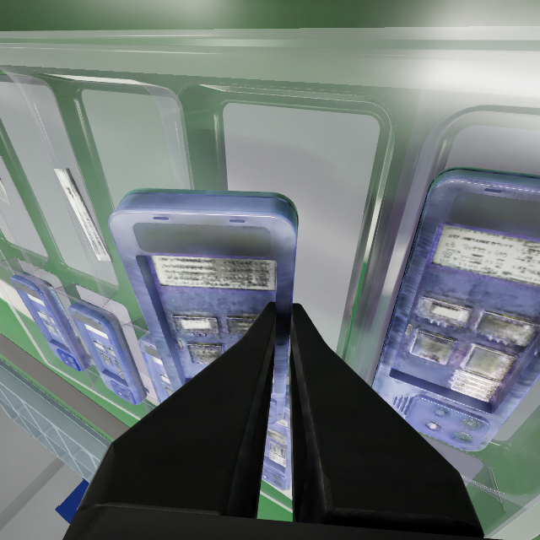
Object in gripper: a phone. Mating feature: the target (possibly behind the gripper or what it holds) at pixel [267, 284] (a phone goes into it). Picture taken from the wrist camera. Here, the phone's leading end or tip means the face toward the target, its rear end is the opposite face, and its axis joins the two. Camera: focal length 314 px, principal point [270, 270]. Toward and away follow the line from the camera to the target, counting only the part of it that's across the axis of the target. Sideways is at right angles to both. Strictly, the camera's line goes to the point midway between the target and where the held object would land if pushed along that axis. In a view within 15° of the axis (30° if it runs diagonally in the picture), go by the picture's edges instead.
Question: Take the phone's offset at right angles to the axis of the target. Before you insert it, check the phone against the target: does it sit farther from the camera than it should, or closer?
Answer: Farther

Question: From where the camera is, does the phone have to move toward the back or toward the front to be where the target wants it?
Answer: front

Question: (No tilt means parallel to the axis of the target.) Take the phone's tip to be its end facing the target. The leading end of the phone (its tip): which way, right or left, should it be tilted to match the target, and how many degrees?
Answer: Right, 23°
